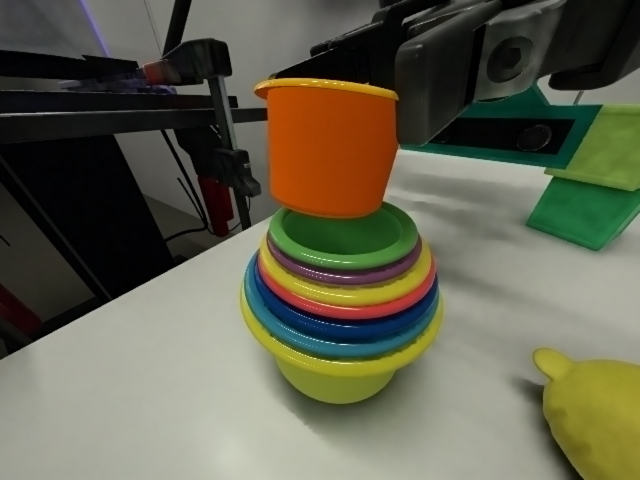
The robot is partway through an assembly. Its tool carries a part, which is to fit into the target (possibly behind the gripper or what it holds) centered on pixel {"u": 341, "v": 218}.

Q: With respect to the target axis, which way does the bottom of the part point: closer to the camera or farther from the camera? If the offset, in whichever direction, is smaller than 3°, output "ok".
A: closer

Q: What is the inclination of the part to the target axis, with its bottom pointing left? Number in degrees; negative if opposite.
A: +6

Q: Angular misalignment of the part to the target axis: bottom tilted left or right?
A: left

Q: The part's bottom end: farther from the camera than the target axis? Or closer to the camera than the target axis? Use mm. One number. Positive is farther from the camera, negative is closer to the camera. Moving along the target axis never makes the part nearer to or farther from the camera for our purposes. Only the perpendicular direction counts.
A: +5

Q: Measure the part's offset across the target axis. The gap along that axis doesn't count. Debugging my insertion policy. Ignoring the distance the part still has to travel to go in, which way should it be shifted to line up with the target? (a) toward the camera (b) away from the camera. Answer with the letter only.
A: a
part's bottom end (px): [325, 201]
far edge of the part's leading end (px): [326, 190]
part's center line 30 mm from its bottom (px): [336, 113]
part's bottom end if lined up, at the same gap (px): [342, 207]
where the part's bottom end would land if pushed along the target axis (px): [325, 212]
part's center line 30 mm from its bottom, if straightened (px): [326, 112]
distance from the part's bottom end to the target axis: 8 mm
